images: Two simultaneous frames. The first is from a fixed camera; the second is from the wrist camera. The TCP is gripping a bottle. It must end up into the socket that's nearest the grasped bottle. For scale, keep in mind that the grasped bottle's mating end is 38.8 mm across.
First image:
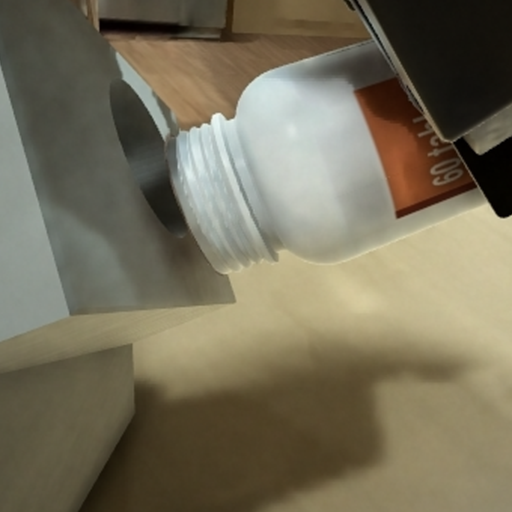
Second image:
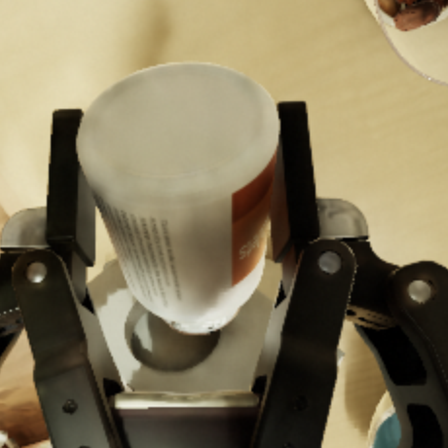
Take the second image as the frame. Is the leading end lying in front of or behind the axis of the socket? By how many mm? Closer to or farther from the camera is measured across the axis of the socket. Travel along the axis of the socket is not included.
Behind, 7.9 mm
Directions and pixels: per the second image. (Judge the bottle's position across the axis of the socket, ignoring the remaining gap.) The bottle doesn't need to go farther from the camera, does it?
No, it doesn't.
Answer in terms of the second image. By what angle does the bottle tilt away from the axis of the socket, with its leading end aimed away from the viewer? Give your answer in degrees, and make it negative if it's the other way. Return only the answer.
1
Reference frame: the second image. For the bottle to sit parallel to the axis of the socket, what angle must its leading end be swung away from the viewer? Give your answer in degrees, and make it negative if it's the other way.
-1
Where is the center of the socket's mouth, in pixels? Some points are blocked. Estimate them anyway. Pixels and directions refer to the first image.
[152, 159]
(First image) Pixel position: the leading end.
[198, 206]
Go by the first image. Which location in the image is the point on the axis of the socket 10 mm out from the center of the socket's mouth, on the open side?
[194, 146]
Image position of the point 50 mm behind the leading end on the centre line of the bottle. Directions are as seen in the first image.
[391, 137]
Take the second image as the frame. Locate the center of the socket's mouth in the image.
[172, 325]
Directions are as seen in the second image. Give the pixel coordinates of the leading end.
[198, 295]
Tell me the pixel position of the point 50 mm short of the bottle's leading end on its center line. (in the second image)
[187, 216]
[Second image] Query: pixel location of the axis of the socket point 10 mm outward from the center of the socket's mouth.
[169, 313]
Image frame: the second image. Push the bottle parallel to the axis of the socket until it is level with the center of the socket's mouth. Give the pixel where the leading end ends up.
[199, 303]
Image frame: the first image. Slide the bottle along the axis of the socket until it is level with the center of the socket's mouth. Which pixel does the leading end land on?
[170, 215]
